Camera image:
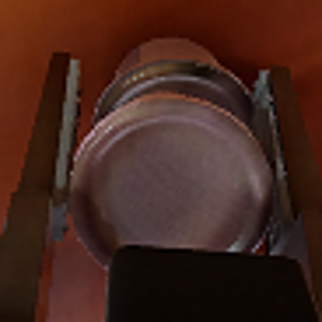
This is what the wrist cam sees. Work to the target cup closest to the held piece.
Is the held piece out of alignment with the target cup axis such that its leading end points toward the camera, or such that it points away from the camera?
Away
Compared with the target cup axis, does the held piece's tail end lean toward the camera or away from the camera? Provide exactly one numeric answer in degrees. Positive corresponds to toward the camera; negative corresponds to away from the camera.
15
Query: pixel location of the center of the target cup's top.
[176, 138]
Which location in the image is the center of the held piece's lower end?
[163, 152]
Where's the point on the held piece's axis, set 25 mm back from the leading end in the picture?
[170, 199]
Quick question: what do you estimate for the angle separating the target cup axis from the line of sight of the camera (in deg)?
36 degrees
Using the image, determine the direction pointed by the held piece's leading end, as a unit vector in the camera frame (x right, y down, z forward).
[0.04, -0.18, 0.98]
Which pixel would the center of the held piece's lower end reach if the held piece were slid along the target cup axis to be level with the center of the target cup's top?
[161, 139]
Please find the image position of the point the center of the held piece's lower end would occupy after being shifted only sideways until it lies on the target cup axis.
[177, 151]
